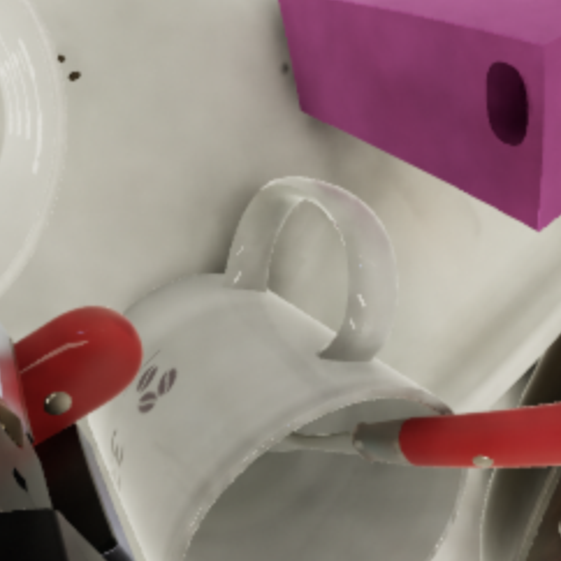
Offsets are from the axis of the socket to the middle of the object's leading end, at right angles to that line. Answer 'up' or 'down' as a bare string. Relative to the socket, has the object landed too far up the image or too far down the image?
down

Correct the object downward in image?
No

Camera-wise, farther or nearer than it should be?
Farther

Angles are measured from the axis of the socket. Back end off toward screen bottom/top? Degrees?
Toward screen bottom, 9°

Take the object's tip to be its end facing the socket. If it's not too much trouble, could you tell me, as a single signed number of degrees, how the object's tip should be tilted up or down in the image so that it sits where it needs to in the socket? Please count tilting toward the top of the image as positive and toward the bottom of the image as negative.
-9°
